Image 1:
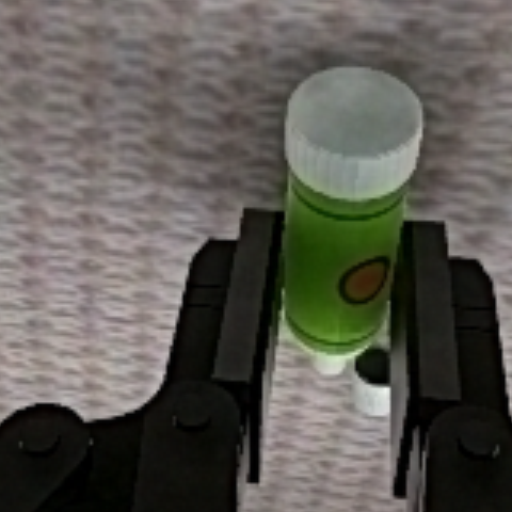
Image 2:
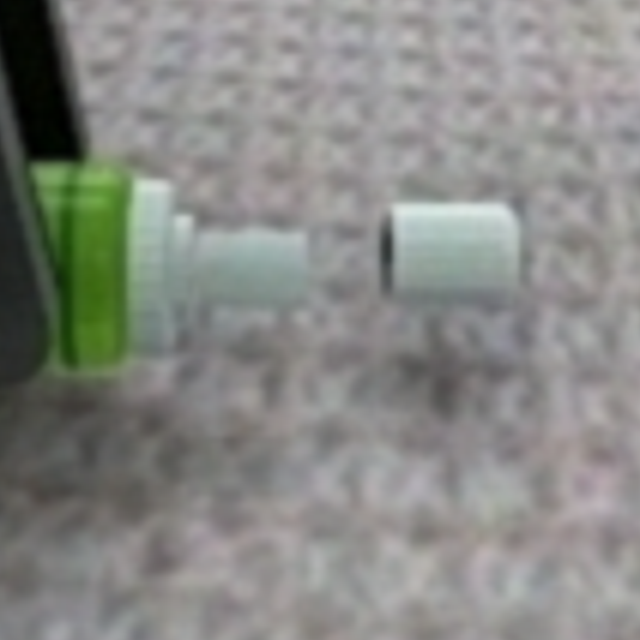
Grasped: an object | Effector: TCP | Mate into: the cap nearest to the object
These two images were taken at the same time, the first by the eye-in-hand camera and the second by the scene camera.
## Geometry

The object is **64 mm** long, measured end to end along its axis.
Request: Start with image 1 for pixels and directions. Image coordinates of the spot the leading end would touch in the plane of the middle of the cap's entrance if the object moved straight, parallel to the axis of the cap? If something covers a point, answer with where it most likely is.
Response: (326, 382)
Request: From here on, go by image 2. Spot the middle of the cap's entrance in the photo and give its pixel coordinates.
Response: (387, 254)
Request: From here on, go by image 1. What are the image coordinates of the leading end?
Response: (328, 360)
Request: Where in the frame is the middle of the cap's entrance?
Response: (379, 366)
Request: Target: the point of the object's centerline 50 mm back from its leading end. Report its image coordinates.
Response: (347, 176)
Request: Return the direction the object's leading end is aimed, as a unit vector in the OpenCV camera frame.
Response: [0.03, 0.68, 0.73]
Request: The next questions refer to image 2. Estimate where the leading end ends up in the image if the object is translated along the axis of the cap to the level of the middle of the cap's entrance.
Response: (399, 272)
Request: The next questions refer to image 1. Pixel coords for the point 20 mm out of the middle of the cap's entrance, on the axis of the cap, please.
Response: (388, 305)
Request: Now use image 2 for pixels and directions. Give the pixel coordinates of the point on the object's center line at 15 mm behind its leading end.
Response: (125, 269)
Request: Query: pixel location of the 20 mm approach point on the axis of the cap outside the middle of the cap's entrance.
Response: (164, 252)
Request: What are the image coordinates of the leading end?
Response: (305, 271)
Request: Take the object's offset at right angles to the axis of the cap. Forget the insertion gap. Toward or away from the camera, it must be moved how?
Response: Away from the camera
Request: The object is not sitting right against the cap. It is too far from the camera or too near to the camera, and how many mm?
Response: Too near to the camera, by 10.6 mm.
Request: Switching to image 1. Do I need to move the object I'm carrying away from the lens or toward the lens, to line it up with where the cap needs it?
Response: I need to move it away from the lens.
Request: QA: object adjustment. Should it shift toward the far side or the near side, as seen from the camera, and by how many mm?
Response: Far side, 5.1 mm
